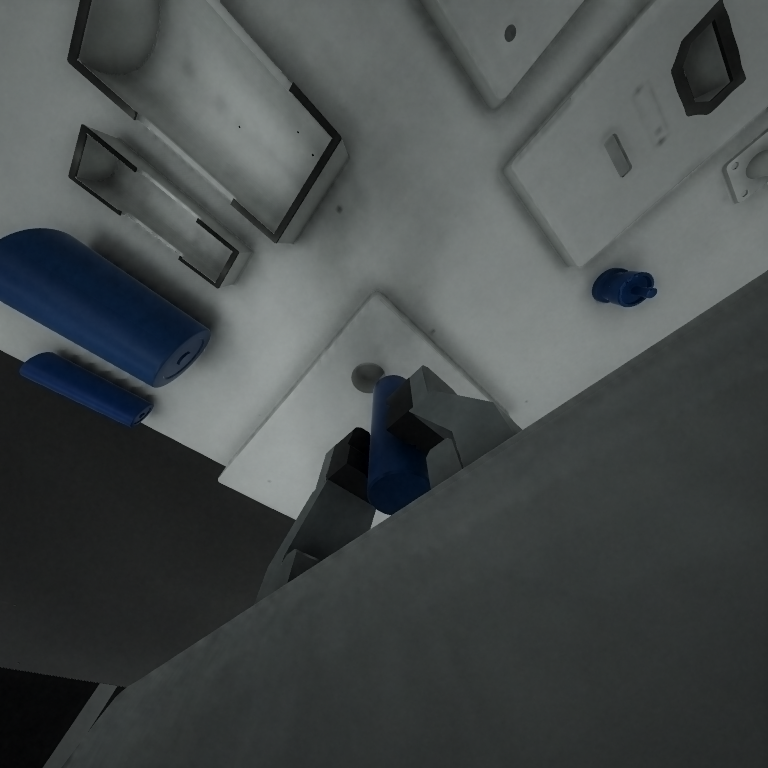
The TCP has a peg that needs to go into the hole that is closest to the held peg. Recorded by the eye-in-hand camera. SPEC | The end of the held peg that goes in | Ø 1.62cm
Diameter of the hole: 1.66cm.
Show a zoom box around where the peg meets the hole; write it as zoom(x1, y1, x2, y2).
zoom(270, 310, 480, 520)
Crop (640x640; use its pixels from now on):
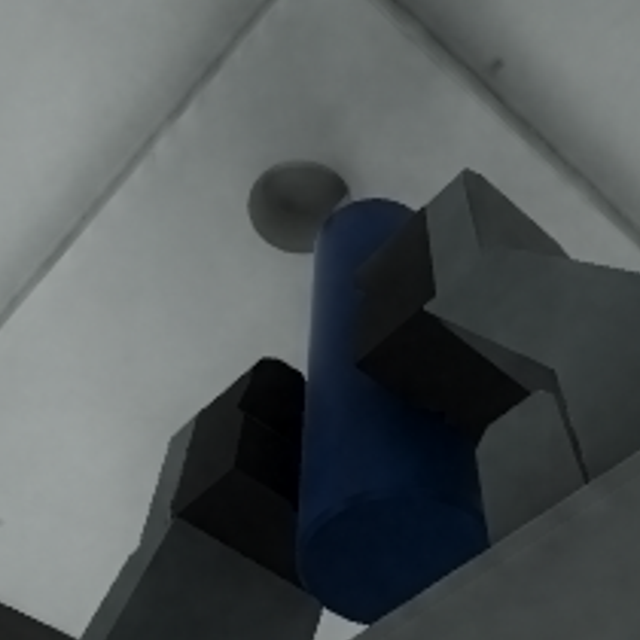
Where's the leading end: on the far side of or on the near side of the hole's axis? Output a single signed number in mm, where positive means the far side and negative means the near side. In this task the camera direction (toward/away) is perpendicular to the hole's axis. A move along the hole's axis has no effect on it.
-5
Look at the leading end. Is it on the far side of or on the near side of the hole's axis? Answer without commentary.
near side
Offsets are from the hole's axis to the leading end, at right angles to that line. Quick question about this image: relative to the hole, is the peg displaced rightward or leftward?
It's displaced rightward.
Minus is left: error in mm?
11 mm
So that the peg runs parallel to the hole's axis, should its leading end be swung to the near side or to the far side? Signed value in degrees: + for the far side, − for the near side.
-0.5
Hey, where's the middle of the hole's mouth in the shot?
(301, 208)
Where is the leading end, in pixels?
(374, 250)
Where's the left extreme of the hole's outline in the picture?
(248, 207)
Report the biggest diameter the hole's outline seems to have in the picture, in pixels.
105 px
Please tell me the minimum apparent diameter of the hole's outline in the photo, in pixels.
92 px
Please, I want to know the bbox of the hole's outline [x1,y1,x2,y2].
[248, 160, 353, 253]
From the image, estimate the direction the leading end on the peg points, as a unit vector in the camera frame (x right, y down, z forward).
[-0.01, -0.47, 0.88]
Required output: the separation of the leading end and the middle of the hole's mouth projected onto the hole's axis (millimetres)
21 mm
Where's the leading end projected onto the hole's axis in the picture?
(294, 278)
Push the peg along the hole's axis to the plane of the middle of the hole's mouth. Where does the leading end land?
(369, 183)
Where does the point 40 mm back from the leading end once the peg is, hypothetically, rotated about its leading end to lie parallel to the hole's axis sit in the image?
(390, 477)
